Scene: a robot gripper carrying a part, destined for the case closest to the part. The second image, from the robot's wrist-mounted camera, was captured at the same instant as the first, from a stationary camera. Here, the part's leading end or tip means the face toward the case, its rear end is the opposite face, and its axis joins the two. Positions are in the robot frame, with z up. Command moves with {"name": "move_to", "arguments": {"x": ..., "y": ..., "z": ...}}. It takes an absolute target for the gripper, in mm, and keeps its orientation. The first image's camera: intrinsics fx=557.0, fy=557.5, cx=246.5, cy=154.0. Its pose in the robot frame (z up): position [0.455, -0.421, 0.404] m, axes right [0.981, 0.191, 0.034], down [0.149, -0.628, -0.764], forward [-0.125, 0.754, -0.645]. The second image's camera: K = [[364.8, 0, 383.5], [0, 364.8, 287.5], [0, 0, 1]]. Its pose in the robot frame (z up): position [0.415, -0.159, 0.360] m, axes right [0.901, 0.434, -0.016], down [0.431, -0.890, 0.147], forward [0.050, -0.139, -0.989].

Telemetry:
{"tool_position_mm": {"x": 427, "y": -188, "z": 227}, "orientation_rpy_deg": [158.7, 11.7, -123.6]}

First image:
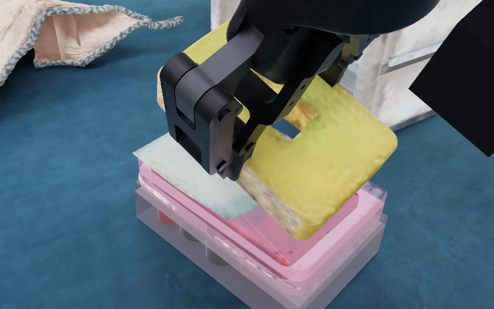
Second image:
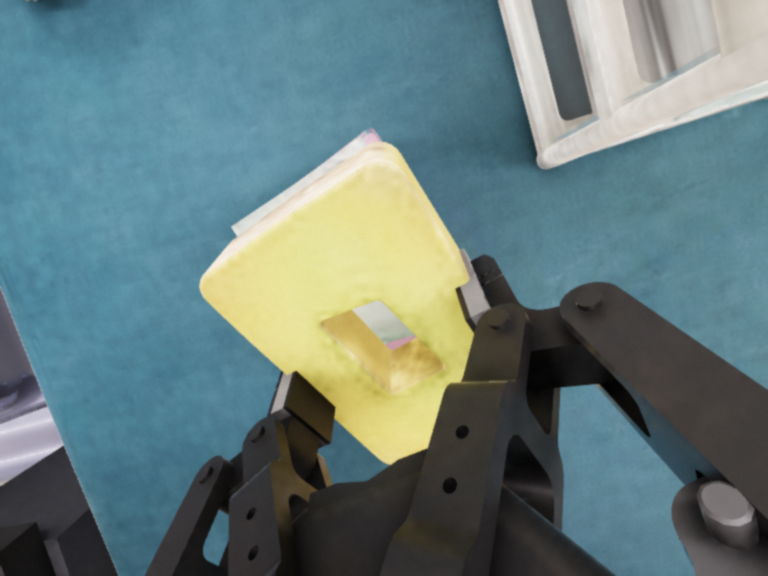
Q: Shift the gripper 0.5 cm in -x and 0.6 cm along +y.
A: {"name": "move_to", "arguments": {"x": 422, "y": -182, "z": 227}}
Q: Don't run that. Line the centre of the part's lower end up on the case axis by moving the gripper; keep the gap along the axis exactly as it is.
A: {"name": "move_to", "arguments": {"x": 421, "y": -189, "z": 227}}
